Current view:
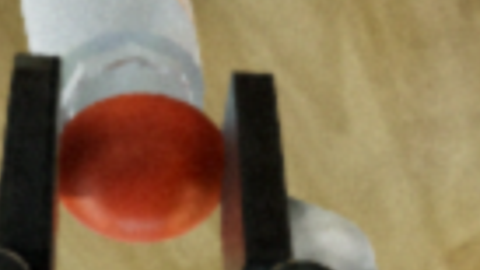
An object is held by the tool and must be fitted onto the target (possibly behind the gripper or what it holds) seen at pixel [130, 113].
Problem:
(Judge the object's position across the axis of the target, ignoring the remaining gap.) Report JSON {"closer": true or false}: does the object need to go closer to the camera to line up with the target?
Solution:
{"closer": true}

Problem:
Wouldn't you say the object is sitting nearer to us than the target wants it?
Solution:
No

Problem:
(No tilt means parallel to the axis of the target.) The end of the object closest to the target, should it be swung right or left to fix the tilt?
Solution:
It should be swung left.

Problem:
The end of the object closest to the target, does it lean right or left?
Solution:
It leans right.

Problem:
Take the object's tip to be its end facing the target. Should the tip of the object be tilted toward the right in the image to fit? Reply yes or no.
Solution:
no
